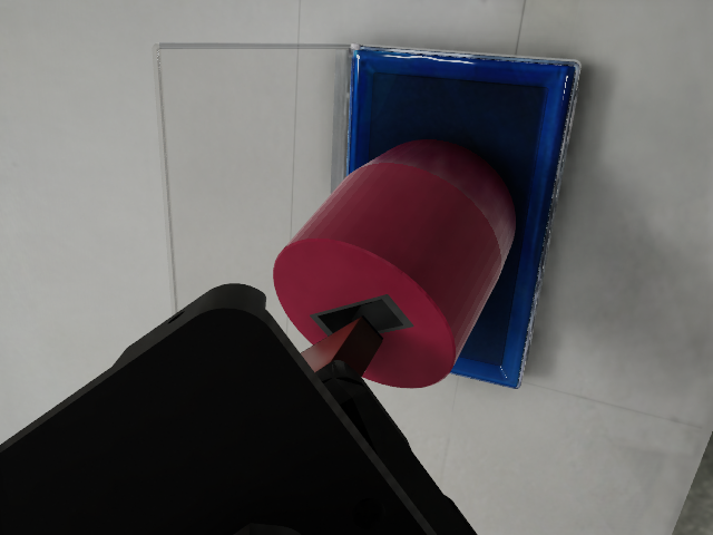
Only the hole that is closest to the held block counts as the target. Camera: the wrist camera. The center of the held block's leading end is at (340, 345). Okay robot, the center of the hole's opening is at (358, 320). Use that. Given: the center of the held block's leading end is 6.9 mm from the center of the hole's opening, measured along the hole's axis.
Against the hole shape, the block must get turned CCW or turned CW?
CW
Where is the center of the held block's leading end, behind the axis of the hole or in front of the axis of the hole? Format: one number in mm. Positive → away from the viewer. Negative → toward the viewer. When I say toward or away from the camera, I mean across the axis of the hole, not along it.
+7.5
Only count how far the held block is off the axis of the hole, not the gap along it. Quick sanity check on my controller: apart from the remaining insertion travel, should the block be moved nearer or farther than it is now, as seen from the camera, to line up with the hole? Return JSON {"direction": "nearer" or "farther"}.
{"direction": "nearer"}
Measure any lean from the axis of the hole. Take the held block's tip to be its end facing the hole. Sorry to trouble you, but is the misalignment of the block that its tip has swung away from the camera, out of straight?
Yes
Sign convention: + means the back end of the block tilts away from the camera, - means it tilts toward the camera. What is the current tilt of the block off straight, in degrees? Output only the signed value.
-16
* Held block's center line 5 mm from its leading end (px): (334, 355)
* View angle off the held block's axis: 45°
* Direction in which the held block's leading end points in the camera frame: [0.38, -0.49, 0.79]
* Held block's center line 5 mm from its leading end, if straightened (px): (332, 357)
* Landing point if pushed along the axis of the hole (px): (350, 330)
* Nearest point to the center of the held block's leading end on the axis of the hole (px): (347, 336)
